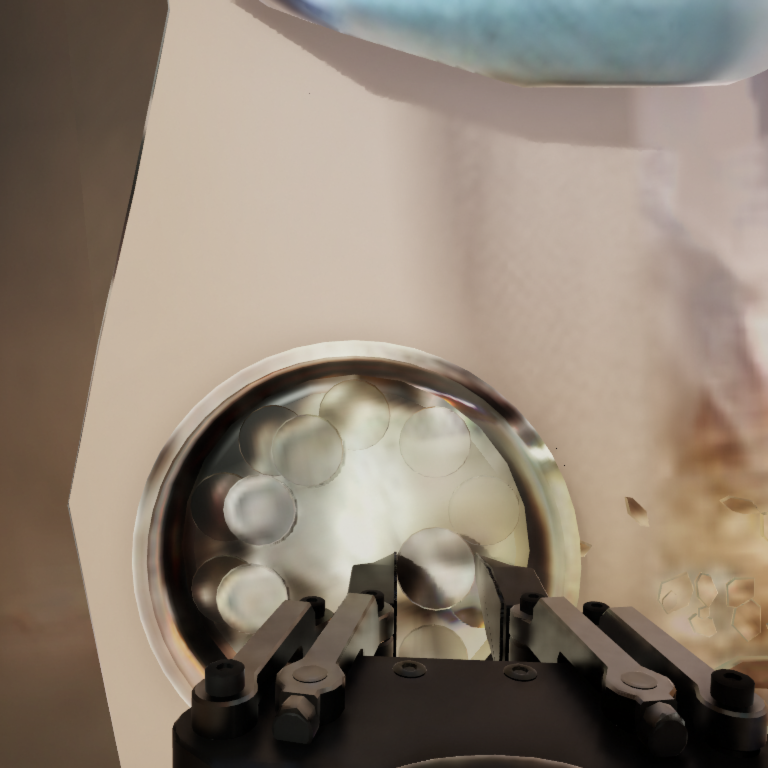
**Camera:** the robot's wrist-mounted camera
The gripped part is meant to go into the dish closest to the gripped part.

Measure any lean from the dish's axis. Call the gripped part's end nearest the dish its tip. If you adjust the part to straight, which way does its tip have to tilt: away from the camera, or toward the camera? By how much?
Toward the camera, 20 degrees
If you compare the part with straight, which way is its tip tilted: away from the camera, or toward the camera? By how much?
Away from the camera, 20 degrees
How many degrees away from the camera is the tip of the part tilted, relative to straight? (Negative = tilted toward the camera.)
20°
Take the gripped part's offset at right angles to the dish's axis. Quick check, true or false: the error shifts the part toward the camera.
True
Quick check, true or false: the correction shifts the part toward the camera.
False
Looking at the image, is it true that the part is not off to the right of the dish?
No
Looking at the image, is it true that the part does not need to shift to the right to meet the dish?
Yes
